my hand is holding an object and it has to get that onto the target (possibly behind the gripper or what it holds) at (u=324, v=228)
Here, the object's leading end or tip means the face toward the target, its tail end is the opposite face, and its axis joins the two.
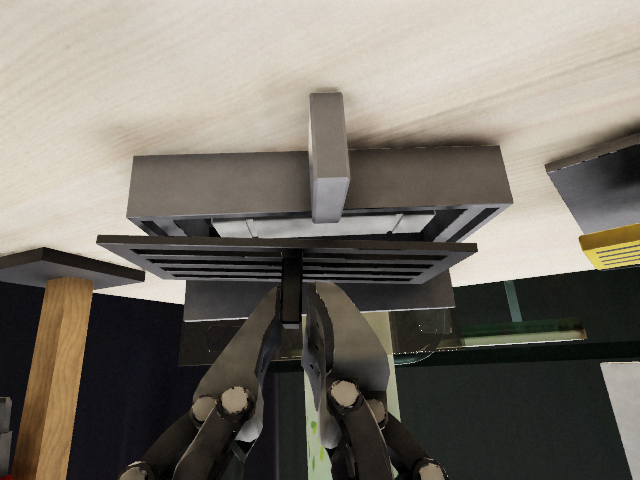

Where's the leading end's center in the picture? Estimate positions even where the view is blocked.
[293, 260]
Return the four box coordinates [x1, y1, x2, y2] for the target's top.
[252, 216, 397, 239]
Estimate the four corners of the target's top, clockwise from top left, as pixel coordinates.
[252, 222], [397, 216], [386, 234], [259, 239]
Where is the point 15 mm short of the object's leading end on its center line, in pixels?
[292, 295]
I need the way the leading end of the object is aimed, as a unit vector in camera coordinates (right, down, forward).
[0.01, -0.95, 0.30]
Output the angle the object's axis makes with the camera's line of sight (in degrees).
76
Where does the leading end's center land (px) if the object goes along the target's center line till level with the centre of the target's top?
[292, 227]
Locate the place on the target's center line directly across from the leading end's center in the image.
[326, 260]
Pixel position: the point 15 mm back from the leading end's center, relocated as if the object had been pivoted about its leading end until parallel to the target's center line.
[294, 295]
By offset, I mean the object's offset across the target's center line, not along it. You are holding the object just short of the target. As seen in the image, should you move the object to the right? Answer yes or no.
Yes
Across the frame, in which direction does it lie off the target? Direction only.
left
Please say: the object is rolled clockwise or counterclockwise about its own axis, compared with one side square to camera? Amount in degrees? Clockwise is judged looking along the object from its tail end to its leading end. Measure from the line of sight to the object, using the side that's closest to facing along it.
2° counterclockwise
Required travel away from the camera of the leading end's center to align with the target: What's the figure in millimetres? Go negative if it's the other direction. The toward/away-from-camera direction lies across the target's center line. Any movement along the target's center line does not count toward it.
3.2
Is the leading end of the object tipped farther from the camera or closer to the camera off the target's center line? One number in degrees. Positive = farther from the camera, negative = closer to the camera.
-1
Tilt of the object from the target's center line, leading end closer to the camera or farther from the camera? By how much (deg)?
1° closer
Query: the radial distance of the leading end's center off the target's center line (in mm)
14.5
